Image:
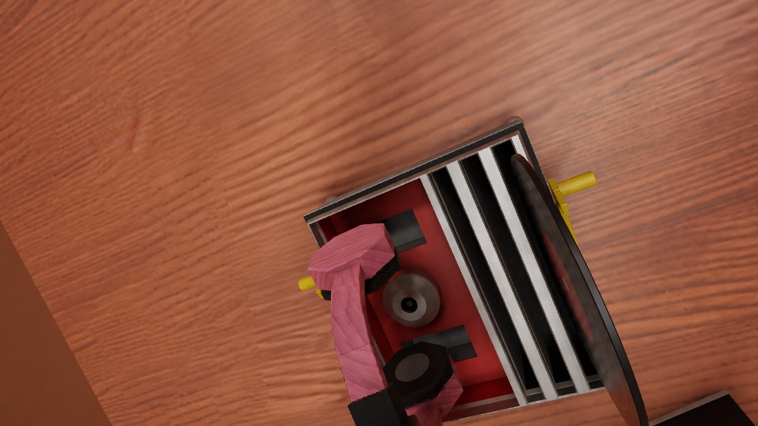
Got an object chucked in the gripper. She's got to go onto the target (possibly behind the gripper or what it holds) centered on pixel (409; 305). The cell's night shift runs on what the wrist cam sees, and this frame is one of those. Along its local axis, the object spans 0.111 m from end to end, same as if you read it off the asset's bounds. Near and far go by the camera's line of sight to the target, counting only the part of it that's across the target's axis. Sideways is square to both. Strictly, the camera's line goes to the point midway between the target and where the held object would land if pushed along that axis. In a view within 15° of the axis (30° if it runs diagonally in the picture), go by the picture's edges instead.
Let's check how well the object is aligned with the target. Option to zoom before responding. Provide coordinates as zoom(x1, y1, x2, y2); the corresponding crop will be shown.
zoom(220, 186, 460, 426)
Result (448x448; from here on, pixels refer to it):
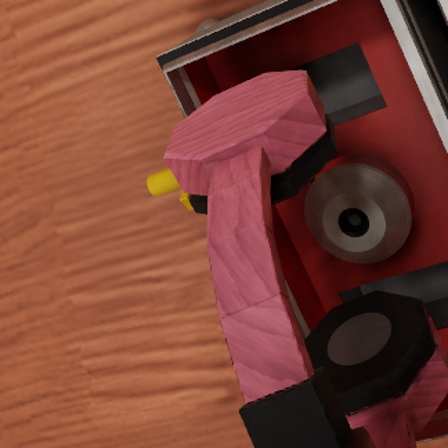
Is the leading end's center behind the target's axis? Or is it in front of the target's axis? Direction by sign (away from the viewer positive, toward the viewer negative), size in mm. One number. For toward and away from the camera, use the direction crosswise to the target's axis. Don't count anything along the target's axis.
-0.8
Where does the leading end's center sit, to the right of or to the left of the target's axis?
Left
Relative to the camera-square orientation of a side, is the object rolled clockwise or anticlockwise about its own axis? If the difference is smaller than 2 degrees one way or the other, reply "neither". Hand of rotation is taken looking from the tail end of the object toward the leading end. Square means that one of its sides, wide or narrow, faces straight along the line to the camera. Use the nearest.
Anticlockwise
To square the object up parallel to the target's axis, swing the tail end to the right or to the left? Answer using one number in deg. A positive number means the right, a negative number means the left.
-15
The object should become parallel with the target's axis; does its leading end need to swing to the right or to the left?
Right
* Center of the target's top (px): (353, 222)
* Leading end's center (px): (313, 221)
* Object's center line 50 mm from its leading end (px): (319, 317)
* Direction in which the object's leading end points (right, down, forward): [-0.01, -0.31, 0.95]
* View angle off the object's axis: 30 degrees
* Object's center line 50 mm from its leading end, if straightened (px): (271, 303)
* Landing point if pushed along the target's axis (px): (321, 205)
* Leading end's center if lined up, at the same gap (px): (346, 239)
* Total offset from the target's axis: 12.4 mm
